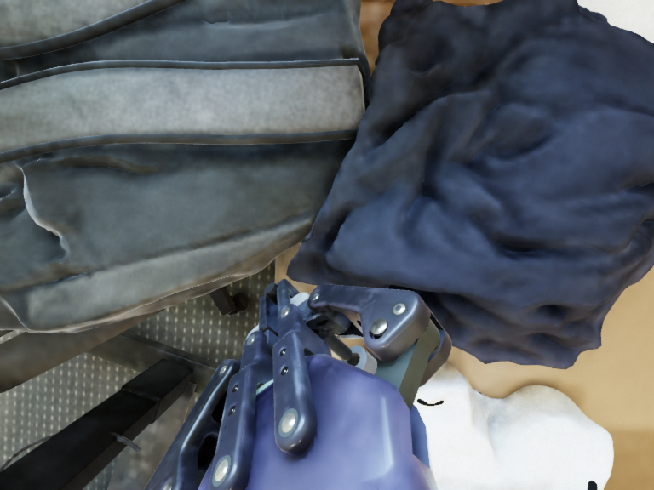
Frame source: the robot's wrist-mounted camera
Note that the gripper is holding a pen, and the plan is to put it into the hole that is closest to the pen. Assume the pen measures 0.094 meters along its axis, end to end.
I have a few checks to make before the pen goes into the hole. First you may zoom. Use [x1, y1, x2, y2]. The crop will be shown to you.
[300, 300, 400, 400]
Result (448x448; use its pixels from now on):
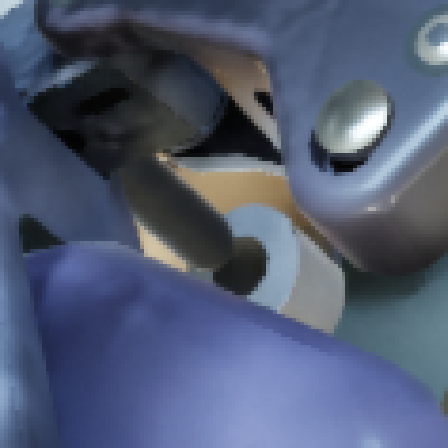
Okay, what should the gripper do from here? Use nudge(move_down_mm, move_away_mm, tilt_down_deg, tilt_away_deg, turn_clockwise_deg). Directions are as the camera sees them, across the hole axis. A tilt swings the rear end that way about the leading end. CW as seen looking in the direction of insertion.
nudge(-0.4, -2.6, -1, 1, 0)
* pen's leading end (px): (214, 247)
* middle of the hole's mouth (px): (239, 267)
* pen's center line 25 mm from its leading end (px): (137, 180)
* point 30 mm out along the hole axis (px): (147, 185)
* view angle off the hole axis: 42°
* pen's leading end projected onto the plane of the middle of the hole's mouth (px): (230, 261)
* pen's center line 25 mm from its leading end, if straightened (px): (136, 178)
